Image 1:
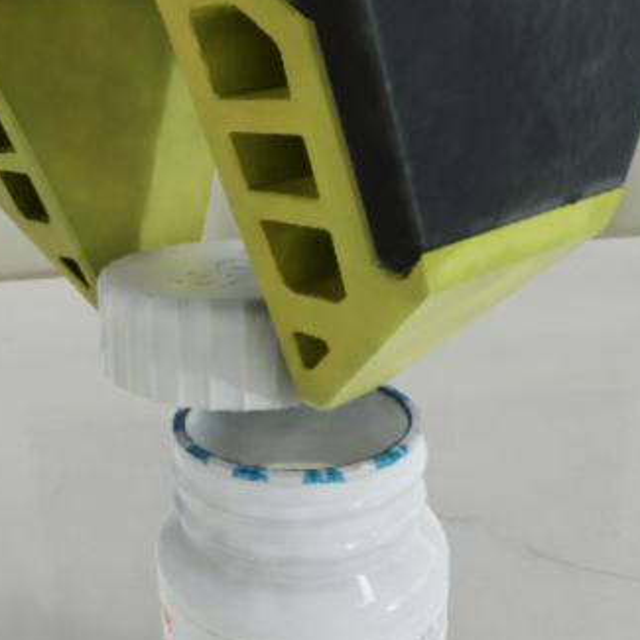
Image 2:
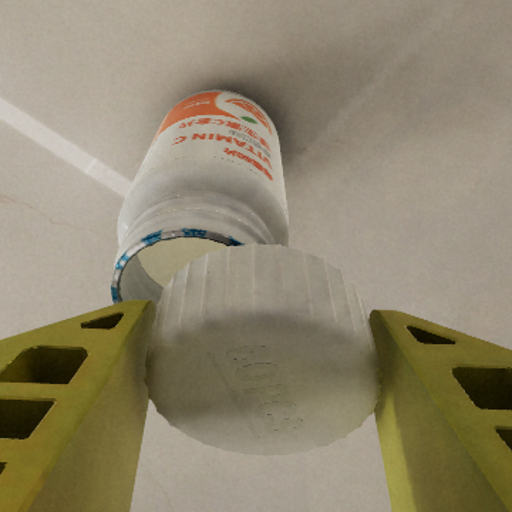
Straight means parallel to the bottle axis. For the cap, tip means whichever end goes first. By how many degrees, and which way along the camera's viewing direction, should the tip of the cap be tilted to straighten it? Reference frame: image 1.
2.6° away from the camera
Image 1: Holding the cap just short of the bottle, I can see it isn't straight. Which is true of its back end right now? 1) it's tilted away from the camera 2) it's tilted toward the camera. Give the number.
1
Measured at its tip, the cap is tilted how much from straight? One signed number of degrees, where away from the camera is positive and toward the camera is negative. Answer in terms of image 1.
-2.6°
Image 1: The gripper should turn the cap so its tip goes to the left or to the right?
So the tip goes to the right.
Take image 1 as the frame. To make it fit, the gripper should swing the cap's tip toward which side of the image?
Right
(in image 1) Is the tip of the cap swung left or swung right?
It's swung left.
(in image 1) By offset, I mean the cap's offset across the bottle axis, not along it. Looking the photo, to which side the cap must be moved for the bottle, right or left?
Right
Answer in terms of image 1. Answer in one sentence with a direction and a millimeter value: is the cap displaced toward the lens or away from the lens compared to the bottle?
It is displaced 11.4 mm away from the lens.
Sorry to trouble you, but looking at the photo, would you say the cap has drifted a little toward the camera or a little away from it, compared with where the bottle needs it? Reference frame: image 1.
away
